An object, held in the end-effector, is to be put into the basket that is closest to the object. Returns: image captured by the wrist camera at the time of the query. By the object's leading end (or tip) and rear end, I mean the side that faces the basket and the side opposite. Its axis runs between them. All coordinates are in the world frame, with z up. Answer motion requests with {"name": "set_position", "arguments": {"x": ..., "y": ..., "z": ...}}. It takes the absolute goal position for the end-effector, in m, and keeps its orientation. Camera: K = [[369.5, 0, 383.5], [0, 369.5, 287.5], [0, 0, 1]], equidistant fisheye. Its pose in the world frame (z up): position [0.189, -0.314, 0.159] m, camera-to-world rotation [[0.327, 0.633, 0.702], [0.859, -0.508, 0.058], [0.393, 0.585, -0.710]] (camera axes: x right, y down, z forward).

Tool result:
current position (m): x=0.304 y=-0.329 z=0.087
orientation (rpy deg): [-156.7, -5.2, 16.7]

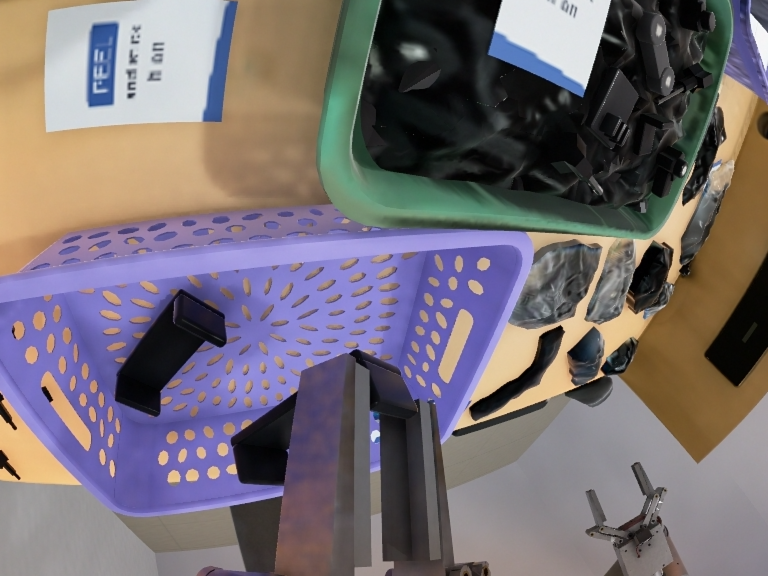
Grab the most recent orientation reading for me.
[-156.7, -5.2, 16.7]

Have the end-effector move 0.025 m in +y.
{"name": "set_position", "arguments": {"x": 0.304, "y": -0.304, "z": 0.087}}
